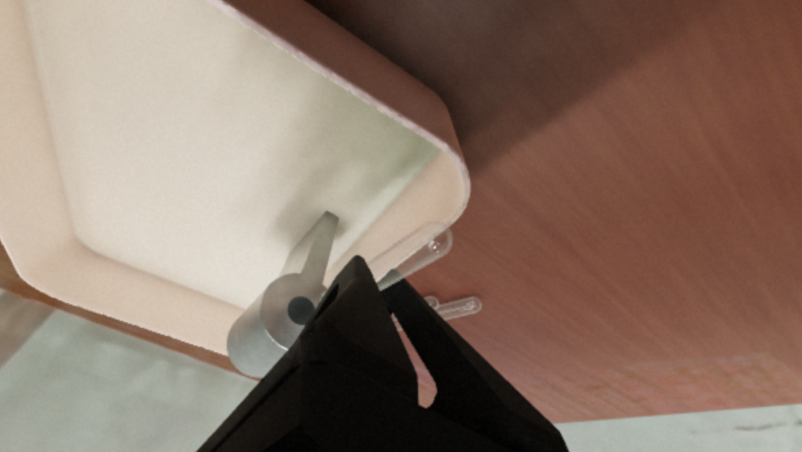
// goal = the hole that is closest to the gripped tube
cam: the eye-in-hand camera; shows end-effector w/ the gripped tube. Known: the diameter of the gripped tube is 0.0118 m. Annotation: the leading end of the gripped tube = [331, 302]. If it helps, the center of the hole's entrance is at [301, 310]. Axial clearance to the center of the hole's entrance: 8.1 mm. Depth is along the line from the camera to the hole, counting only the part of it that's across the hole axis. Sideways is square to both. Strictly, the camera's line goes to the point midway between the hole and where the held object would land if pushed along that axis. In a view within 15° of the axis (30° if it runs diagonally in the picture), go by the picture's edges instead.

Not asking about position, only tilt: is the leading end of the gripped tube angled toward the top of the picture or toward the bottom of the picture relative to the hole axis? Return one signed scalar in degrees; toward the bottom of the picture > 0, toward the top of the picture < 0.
-2
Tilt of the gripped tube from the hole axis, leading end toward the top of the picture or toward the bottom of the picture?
up
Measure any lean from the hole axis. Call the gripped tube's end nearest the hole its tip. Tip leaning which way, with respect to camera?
Away from the camera.
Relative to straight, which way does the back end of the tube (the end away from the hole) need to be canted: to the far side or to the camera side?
Far side
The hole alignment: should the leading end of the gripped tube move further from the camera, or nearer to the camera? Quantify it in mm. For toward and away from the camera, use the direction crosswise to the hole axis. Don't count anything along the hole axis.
9.4 mm nearer
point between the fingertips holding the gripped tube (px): [367, 273]
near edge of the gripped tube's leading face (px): [322, 310]
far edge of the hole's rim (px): [312, 302]
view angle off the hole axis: 30°
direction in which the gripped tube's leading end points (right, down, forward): [-0.55, 0.43, 0.72]
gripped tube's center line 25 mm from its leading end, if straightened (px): [361, 281]
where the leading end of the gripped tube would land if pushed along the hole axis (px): [323, 308]
